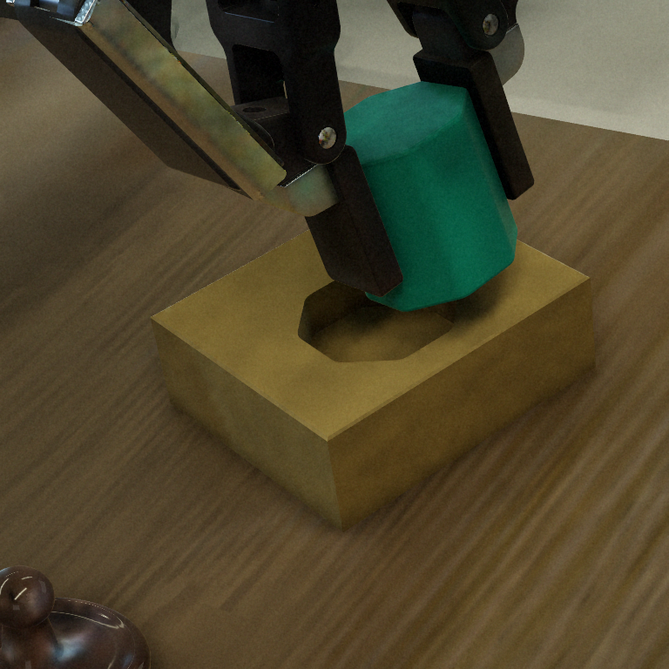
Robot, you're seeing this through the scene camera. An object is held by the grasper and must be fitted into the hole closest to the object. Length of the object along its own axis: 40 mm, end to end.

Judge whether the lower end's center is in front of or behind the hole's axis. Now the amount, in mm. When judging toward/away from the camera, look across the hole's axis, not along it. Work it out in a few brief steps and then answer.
Lower end at (442, 264), hole at (377, 312)
Gap along the axis ≈ 10.0 mm
Pushed straight in, it lands at (446, 298)
Its miss has a component of 5.4 px away from the viewer
Scale that way ≈ 2.38 px/mm
Offset = 5.4 / 2.38 = 2.3 mm
So: 2.3 mm behind

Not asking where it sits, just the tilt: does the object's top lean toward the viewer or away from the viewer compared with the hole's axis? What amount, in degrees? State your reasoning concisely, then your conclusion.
If it were straight, the object would be seen about 56° from end-on
It's seen about 62° from end-on
Its top leans 62 - 56 = 6° away from the viewer, so its lower end points toward the viewer
So: 6° away

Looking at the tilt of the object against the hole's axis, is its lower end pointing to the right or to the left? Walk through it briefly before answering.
Lower end at (442, 264)
30 mm back along its center line: (402, 158)
If it were straight, that would be at (430, 158)
The difference has a component of 27.3 px to the left
At about 4.31 px/mm, that's 27.3 / 4.31 = 6.3 mm
Its top leans asin(6.3 / 30) = 12° that way, so its lower end points to the right
So: right

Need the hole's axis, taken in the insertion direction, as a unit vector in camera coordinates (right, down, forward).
[0.13, 0.80, 0.59]

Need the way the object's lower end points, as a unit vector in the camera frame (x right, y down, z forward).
[0.34, 0.81, 0.48]
